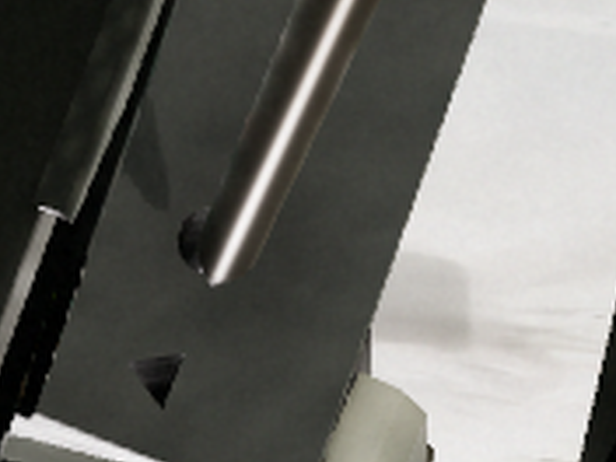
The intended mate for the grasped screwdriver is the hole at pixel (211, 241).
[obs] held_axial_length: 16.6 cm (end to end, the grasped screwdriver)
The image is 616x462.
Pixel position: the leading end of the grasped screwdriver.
(215, 274)
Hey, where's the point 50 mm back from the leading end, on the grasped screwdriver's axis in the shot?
(313, 51)
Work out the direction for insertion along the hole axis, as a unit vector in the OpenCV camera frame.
[-0.20, 0.43, 0.88]
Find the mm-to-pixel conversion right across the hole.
10.3
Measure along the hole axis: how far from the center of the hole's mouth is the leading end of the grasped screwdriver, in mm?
Can't tell exactly from nearly end-on: probably 0 to 25 mm. A side view would help.
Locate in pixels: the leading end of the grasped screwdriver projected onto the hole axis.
(220, 221)
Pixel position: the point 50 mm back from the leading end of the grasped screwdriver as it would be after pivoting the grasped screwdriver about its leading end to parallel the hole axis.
(283, 145)
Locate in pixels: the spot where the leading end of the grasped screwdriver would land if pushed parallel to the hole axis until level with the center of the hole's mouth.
(206, 292)
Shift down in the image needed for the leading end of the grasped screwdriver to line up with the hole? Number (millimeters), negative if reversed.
-4.9
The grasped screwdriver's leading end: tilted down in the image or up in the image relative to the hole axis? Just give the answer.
Down
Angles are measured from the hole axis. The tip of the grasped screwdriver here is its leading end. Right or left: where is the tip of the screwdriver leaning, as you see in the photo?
left
